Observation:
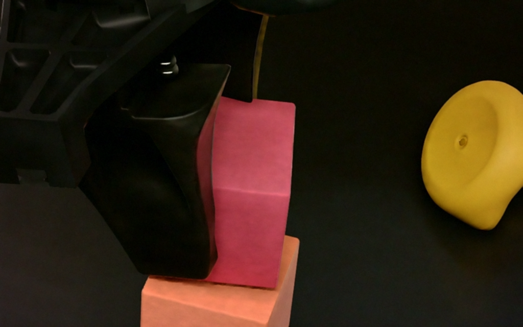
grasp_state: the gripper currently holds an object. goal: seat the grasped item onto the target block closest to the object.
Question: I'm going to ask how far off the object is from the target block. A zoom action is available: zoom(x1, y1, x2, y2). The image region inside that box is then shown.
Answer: zoom(60, 67, 320, 327)
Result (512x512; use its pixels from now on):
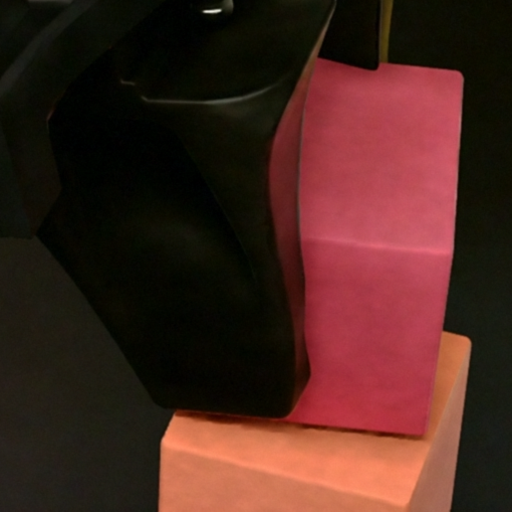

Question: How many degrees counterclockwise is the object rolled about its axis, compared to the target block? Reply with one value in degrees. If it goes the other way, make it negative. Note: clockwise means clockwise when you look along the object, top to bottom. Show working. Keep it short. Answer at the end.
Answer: Across its bottom, its midline runs from [189, 319] to [437, 345]
Matched to the target block, that would run from [194, 304] to [433, 361]
So it's rolled about 11° counterclockwise
Final answer: +11

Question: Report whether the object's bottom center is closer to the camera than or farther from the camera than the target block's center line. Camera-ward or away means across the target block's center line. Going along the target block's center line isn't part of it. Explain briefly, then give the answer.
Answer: Bottom at [313, 332], target block at [319, 387]
Gap along the axis ≈ 2.5 mm
Pushed straight on, it lands at [312, 345]
Its miss has a component of 41.4 px farther from the camera
Scale that way ≈ 5.07 px/mm
Offset = 41.4 / 5.07 = 8.2 mm
Final answer: Farther

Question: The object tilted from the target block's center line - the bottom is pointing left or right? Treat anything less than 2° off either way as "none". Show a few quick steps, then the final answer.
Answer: Bottom at [313, 332]
30 mm back along its center line: [324, 172]
If it were straight, that would be at [326, 171]
The difference has a component of 2.1 px left
At about 7.48 px/mm, that's 2.1 / 7.48 = 0.3 mm
Its top leans asin(0.3 / 30) = 1° that way, so its bottom points right
Final answer: none

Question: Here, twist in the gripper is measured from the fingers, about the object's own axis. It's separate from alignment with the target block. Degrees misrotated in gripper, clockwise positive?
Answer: -11°

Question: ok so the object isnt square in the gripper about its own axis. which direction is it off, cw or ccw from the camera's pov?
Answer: ccw

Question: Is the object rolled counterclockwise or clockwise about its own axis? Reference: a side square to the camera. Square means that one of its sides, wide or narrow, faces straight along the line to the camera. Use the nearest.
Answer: Clockwise
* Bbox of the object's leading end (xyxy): [173, 232, 446, 439]
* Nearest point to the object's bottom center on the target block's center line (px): [320, 374]
